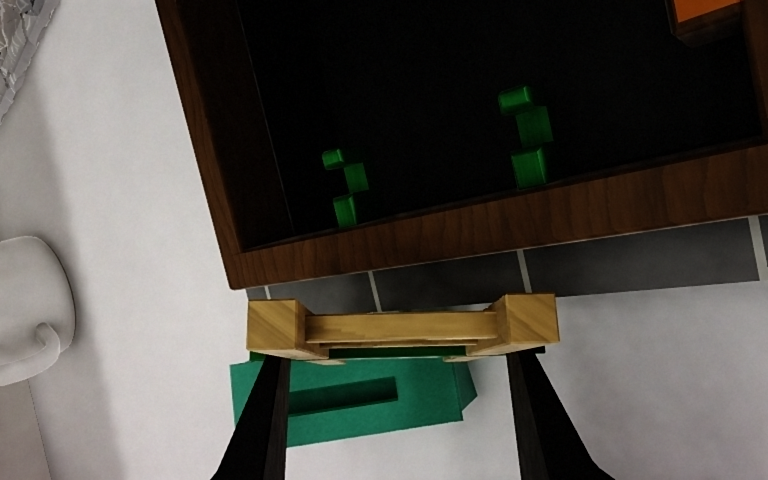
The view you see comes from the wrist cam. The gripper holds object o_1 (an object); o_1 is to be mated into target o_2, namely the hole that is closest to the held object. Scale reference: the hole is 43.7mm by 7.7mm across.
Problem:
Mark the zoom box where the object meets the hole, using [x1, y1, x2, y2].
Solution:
[160, 10, 630, 480]
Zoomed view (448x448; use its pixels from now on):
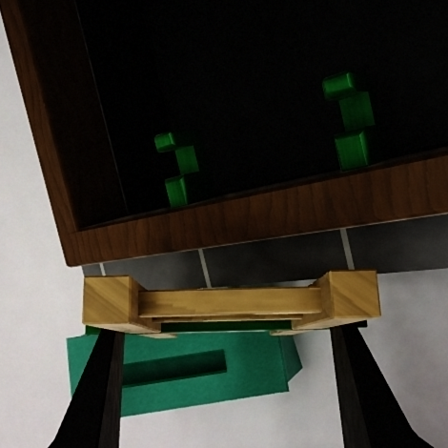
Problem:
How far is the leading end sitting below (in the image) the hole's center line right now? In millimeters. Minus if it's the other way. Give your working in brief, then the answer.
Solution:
Leading end at [223, 325], hole at [160, 370]
Gap along the axis ≈ 12.0 mm
Pushed straight in, it lands at [222, 325]
Its miss has a component of 45.4 px toward the top of the picture
Scale that way ≈ 3.06 px/mm
Offset = 45.4 / 3.06 = 14.8 mm
So: -14.8
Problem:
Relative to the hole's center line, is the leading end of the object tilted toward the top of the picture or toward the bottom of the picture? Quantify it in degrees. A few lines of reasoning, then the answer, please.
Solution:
Leading end at [223, 325]
50 mm back along its center line: [225, 314]
If it were straight, that would be at [224, 325]
The difference has a component of 10.8 px toward the top of the picture
At about 4.62 px/mm, that's 10.8 / 4.62 = 2.3 mm
Its tail end leans asin(2.3 / 50) = 3° that way, so its leading end points toward the bottom of the picture
So: 3° down
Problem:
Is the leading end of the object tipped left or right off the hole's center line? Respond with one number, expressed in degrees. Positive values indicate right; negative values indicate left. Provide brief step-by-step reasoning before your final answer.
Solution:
Leading end at [223, 325]
50 mm back along its center line: [225, 314]
If it were straight, that would be at [224, 325]
The difference has a component of 1.3 px right
At about 4.54 px/mm, that's 1.3 / 4.54 = 0.3 mm
Its tail end leans asin(0.3 / 50) = 0° that way
So: 0
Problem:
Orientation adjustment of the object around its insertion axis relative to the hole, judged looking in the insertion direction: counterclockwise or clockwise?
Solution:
counterclockwise
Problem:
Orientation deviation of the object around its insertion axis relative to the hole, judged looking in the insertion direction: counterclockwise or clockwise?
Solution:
clockwise
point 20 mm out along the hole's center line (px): [153, 376]
